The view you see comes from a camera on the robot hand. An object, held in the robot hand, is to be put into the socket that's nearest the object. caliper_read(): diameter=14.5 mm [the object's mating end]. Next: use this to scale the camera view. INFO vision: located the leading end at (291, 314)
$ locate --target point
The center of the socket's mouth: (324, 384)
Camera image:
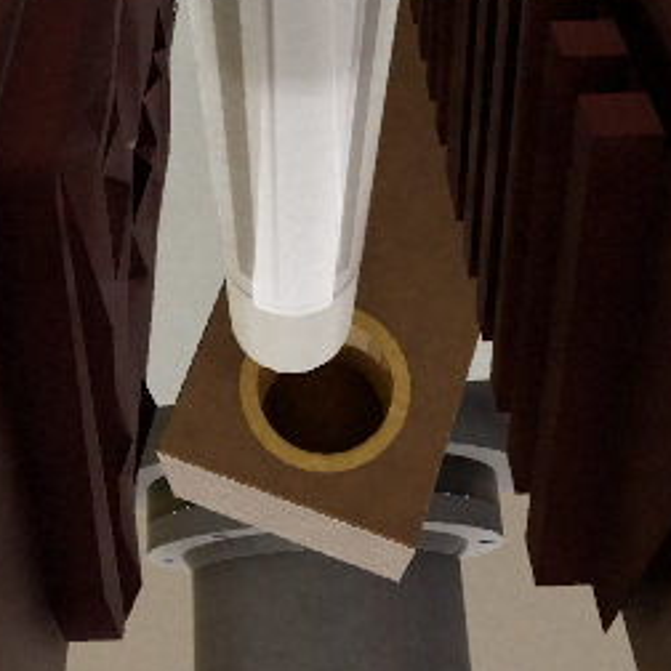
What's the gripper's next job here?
Shift the object 4 mm right and 3 mm toward the bottom of the picture. Then guide it straight in.
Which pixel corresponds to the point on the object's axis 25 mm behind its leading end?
(291, 243)
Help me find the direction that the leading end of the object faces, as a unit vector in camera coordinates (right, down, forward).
[0.02, 0.47, 0.88]
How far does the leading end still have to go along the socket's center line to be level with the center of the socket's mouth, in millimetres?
Unclear from nearly end-on: about 7 to 27 mm. A look from the side would settle it.
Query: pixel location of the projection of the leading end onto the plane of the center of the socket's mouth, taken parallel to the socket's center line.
(291, 366)
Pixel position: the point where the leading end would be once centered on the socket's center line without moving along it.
(328, 335)
